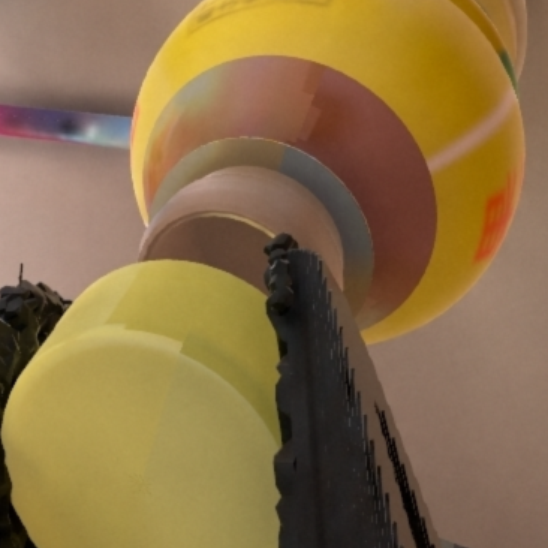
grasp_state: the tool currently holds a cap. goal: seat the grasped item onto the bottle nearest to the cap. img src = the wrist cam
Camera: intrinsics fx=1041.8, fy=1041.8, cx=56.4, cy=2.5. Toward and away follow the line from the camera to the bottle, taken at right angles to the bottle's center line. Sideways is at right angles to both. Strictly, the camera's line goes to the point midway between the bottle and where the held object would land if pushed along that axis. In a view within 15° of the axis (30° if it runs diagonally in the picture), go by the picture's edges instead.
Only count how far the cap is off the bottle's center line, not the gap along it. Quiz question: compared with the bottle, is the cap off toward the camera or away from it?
Toward it
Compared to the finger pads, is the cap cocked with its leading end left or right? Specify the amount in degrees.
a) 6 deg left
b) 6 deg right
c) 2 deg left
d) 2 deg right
d
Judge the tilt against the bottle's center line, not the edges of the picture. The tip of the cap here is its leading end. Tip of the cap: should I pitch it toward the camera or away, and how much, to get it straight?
Toward, 4°
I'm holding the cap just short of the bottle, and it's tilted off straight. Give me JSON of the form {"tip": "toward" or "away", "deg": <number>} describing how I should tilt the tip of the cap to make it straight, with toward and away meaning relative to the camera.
{"tip": "toward", "deg": 4}
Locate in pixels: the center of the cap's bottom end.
[185, 394]
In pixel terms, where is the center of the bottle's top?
[224, 296]
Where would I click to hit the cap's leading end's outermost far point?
[122, 496]
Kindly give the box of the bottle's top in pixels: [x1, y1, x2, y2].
[135, 204, 321, 385]
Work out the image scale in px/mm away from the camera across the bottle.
6.6
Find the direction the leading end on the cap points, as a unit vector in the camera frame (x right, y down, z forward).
[0.36, -0.14, 0.92]
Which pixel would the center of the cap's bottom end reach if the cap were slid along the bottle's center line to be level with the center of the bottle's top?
[247, 291]
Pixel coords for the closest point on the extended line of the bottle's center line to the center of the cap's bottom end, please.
[159, 399]
